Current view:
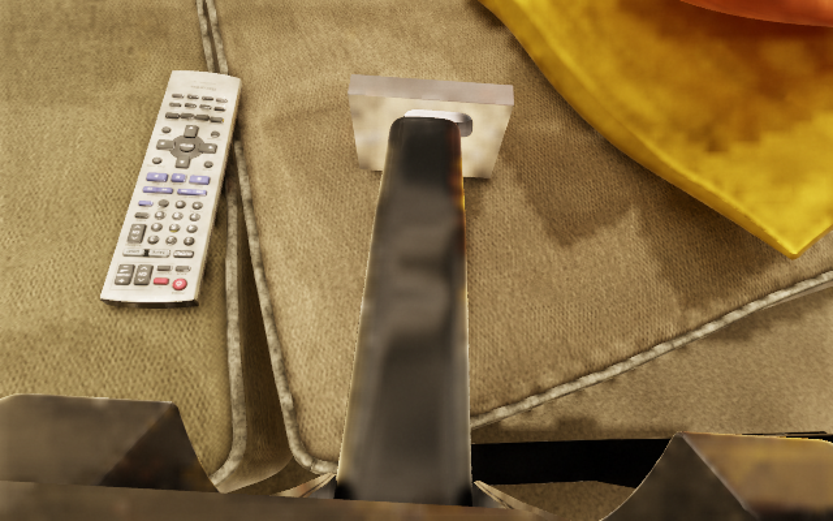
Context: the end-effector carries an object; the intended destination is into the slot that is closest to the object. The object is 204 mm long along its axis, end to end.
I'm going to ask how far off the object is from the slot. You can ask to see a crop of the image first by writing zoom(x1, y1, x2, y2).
zoom(230, 40, 590, 400)
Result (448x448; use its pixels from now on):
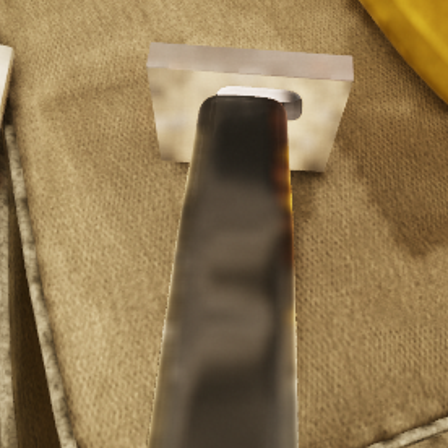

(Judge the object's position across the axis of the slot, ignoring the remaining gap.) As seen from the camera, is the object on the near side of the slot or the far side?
near

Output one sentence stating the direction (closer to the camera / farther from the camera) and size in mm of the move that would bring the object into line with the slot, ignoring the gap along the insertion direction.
Move it 3 mm farther from the camera.

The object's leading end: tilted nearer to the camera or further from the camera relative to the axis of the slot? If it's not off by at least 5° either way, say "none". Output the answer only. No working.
further

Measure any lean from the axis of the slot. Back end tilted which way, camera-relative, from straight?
Toward the camera.

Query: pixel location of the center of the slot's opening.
(258, 104)

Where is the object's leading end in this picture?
(243, 108)

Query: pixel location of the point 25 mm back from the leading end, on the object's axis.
(241, 145)

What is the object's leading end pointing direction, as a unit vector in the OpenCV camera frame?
[0.05, -0.85, 0.52]

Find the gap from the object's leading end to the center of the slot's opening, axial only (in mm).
5

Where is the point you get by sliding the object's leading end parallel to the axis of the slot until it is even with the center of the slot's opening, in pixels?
(244, 99)
